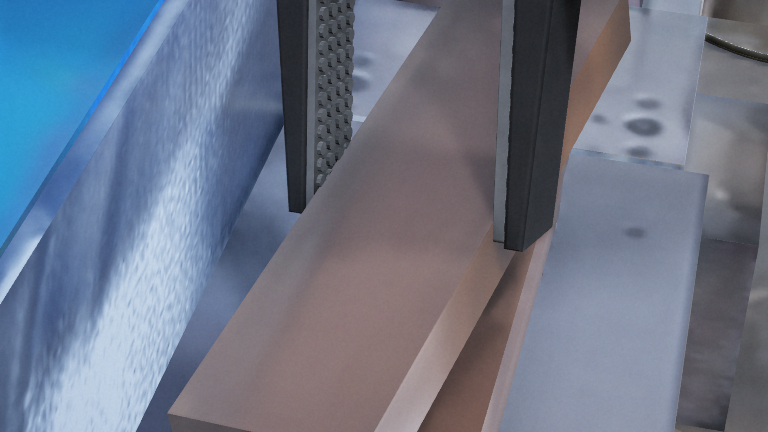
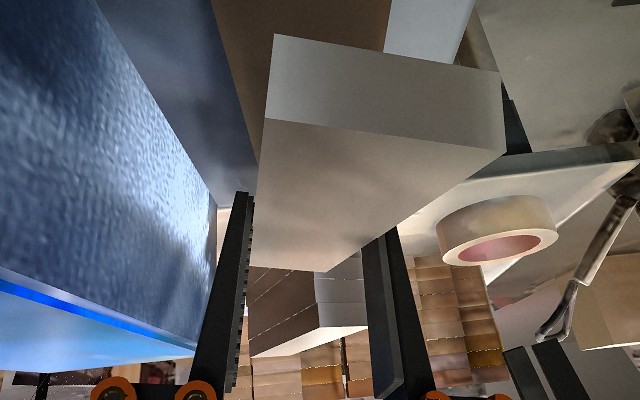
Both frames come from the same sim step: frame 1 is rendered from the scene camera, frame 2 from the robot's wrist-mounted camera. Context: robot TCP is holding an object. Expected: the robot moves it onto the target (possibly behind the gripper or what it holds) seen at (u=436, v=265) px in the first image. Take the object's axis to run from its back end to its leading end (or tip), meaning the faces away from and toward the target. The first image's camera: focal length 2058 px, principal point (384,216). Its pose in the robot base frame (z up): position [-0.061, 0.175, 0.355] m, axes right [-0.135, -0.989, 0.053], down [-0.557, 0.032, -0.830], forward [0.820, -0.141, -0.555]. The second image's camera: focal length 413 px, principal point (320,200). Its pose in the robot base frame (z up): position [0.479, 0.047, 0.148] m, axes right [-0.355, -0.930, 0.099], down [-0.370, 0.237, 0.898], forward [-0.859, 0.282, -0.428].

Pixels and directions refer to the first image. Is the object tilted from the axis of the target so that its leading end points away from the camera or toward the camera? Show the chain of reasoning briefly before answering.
If it were straight, the object would be seen about 56° from end-on
It's seen about 51° from end-on
Its back end leans 56 - 51 = 5° toward the camera, so its leading end points away from the camera
So: Away

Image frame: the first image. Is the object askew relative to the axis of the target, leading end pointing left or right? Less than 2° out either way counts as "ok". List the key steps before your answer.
Leading end at (430,233)
10 mm back along its center line: (425,201)
If it were straight, that would be at (432,198)
The difference has a component of 7.4 px left
At about 4.2 px/mm, that's 7.4 / 4.2 = 1.8 mm
Its back end leans asin(1.8 / 10) = 10° that way, so its leading end points right
So: Right

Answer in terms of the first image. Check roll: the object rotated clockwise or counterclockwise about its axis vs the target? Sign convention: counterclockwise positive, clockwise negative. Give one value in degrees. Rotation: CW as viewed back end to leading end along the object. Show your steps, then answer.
Across its leading end, its midline runs from (345,218) to (517,248)
Matched to the target, that would run from (340,229) to (522,236)
So it's rolled about 11° clockwise
So: -11

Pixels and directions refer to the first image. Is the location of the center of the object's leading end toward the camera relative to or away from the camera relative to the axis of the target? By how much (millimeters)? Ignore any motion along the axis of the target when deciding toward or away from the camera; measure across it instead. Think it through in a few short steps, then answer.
The first image: leading end at (430,233), target at (436,265)
The second image: leading end at (314,194), target at (310,139)
Let g be the gap along the axis, d the offset away from the first image's camera, and s the offset to the right in the first image
s ≈ -2.2 mm
In the first image it looks 7.7 mm out along the axis: 0.82 g + 0.57 d = 7.7
In the second image it looks 21.3 mm out along the axis: 0.83 g - 0.55 d - 0.07 s = 21.3
Solving: g = 17.6 mm, d = -11.8 mm
So: Toward, 11.8 mm
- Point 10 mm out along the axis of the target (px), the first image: (439,232)
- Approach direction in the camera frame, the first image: [-0.05, 0.83, 0.56]
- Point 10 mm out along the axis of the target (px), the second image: (313,161)
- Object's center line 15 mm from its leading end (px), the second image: (312,231)
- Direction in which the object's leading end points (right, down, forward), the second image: [0.06, -0.95, 0.31]
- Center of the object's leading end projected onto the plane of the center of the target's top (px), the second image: (310,155)
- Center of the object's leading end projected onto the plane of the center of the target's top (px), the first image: (425,292)

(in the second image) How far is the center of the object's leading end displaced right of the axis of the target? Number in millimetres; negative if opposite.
-0.7

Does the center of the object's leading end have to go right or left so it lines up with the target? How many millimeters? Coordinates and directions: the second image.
Right, 0.7 mm

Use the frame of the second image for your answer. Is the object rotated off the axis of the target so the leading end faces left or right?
Right

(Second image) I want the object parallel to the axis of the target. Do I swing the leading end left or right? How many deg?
Left, 9°

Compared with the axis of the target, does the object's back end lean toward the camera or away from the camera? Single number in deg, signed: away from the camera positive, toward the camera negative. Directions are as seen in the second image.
+7

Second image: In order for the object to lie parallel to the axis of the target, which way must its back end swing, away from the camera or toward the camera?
Toward

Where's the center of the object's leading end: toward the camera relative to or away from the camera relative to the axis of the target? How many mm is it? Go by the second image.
Away, 11.9 mm
